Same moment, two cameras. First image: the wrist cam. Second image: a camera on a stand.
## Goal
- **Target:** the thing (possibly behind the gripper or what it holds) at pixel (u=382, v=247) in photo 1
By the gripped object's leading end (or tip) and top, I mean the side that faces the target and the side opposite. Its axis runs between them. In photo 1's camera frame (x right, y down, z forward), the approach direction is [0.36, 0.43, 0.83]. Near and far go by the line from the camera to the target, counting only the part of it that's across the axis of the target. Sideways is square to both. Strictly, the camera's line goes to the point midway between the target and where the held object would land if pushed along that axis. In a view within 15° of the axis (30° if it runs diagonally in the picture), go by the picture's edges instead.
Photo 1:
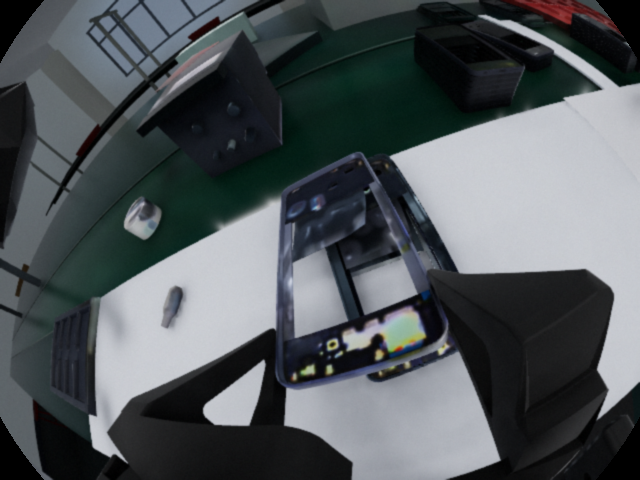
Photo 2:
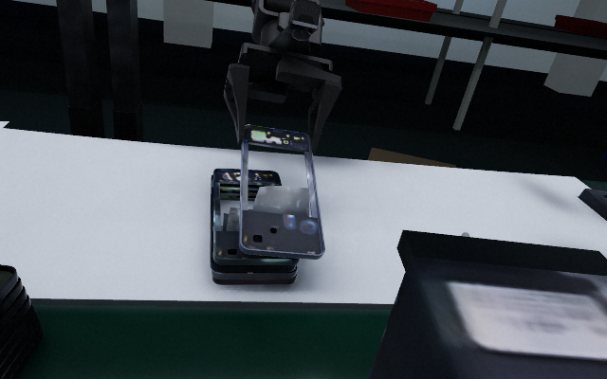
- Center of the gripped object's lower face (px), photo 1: (337, 239)
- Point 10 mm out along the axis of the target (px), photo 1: (380, 241)
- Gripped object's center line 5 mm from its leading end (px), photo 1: (333, 234)
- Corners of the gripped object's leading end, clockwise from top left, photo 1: (285, 196), (363, 156), (456, 343), (284, 393)
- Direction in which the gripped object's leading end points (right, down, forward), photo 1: [0.47, 0.63, 0.62]
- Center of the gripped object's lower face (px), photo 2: (278, 187)
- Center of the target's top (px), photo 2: (251, 207)
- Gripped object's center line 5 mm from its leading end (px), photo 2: (279, 184)
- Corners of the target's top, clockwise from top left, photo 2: (212, 167), (278, 171), (302, 260), (213, 260)
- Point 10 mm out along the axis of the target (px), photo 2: (252, 199)
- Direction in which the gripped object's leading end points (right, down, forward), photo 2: [-0.26, 0.66, 0.71]
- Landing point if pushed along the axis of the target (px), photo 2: (275, 210)
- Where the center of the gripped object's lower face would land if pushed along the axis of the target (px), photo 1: (349, 256)
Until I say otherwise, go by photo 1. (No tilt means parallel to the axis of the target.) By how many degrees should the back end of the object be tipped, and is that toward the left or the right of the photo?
2.0°, toward the right.
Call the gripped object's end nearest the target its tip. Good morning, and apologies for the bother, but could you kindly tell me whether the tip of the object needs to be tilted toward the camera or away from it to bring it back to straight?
Away
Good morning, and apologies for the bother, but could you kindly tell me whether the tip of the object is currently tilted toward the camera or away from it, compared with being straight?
Toward
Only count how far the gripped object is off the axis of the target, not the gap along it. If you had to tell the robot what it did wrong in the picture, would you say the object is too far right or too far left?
I'd say it's too far left.
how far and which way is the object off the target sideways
23.6 mm left
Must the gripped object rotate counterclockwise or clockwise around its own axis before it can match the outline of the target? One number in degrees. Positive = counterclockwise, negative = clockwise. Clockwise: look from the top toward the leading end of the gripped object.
2.3
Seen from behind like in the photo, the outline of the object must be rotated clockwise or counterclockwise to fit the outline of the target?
counterclockwise
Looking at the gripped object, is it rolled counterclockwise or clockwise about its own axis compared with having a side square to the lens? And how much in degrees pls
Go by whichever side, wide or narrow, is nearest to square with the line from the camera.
Clockwise, 15.0 degrees
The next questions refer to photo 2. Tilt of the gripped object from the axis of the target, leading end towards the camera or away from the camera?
Away
